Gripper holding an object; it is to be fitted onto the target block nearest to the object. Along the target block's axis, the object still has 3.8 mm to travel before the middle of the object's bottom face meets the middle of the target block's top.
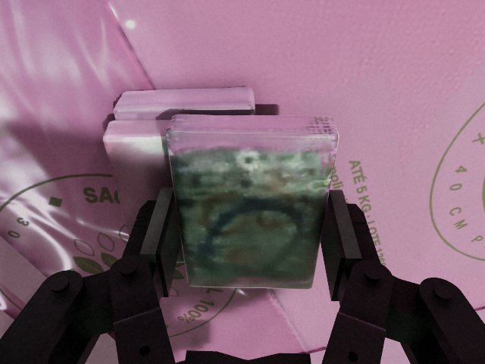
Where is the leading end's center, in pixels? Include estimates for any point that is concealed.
[251, 201]
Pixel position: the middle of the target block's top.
[191, 208]
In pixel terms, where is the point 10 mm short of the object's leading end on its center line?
[250, 218]
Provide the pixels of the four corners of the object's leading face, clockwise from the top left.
[171, 112], [333, 113], [309, 266], [191, 264]
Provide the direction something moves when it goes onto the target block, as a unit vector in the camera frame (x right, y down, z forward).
[-0.04, -0.61, 0.79]
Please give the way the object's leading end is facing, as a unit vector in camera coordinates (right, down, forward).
[0.03, -0.62, 0.79]
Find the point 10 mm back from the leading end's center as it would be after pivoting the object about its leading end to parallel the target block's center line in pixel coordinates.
[252, 218]
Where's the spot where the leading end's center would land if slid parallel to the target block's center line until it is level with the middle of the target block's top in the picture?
[250, 195]
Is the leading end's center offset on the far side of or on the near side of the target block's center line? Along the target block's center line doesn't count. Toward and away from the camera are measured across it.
Near side
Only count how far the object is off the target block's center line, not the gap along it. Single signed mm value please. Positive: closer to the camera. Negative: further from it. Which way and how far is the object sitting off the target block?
7.1
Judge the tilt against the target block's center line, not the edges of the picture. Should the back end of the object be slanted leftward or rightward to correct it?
It should be slanted rightward.
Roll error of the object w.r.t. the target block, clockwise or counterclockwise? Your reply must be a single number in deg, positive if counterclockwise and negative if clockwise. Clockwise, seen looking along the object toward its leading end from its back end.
-1
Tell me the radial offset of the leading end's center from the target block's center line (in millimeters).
25.9 mm
